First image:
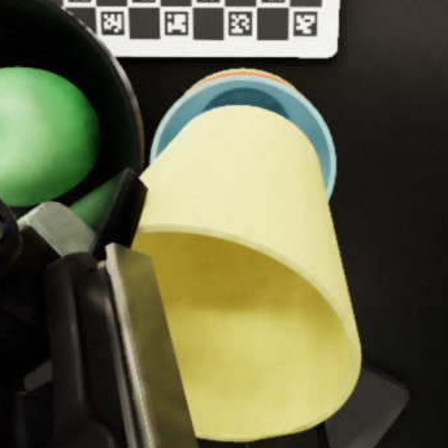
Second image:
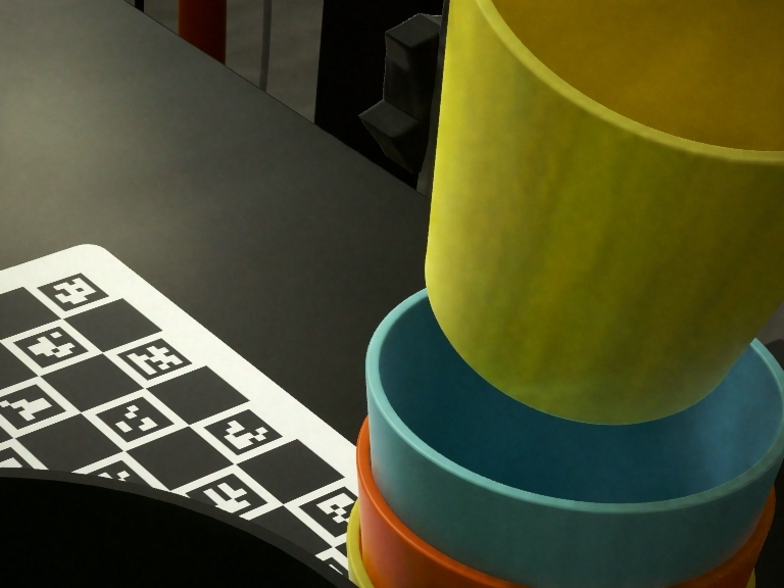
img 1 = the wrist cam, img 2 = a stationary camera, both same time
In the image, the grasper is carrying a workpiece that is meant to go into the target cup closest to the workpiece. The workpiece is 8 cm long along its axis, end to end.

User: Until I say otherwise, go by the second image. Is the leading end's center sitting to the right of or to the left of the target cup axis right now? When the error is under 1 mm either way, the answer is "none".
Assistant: Left

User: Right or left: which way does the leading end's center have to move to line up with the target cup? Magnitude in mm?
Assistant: Right, 2 mm

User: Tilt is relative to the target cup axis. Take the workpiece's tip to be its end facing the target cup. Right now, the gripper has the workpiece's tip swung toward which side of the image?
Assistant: Left

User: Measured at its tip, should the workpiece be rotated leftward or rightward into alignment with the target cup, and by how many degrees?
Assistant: Rightward, 8°

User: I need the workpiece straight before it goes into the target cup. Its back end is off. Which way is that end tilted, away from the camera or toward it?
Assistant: Toward the camera.

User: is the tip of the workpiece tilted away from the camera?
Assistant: yes

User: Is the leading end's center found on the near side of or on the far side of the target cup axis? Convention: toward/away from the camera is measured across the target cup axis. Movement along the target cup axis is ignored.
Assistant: Far side
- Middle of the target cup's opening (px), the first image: [242, 168]
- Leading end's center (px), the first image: [244, 171]
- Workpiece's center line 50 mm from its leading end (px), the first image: [220, 262]
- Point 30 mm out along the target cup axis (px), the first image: [241, 190]
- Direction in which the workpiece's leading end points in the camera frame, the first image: [0.16, -0.49, 0.86]
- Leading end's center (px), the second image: [582, 296]
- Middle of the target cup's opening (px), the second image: [580, 377]
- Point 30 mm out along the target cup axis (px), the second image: [602, 235]
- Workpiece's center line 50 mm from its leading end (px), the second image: [658, 105]
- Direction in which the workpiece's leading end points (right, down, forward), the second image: [-0.17, 0.61, 0.77]
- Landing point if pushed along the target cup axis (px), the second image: [572, 367]
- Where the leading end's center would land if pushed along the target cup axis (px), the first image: [244, 161]
